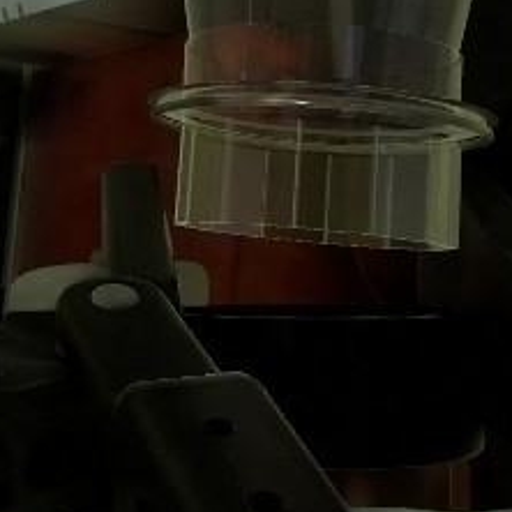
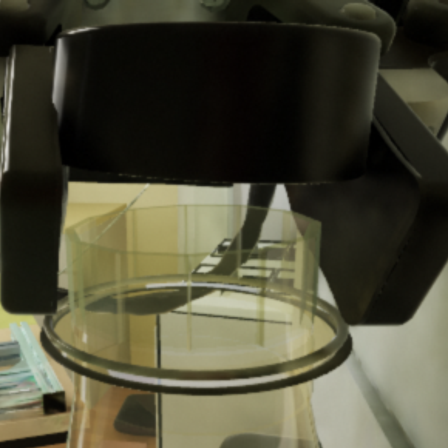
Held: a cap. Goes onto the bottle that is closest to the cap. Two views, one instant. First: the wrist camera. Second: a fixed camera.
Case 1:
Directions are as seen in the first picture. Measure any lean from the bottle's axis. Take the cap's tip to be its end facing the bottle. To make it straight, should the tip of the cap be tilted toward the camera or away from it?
The tip should be tilted 2° away from the camera.

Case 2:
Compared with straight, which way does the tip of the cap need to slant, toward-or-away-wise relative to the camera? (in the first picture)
Away from the camera

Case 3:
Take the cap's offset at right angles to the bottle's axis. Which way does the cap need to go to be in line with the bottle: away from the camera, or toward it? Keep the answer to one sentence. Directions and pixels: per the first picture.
It needs to go toward the camera.

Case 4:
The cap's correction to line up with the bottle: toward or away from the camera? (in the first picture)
Toward

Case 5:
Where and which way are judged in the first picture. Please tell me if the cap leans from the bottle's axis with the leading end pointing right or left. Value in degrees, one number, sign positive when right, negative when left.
-5

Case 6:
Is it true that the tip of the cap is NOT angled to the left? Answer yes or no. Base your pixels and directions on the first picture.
no

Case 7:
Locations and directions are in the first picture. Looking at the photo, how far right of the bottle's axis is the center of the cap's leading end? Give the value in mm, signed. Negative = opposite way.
0.5
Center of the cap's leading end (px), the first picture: (310, 309)
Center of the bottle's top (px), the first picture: (310, 236)
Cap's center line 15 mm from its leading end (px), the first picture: (315, 434)
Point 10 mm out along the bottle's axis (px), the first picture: (305, 317)
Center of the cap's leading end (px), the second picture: (195, 163)
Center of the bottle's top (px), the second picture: (186, 225)
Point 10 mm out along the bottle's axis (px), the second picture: (185, 154)
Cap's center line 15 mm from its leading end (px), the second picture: (207, 45)
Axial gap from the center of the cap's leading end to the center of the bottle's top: 8.9 mm
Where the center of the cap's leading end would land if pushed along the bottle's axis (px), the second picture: (195, 227)
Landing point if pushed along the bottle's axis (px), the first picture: (314, 237)
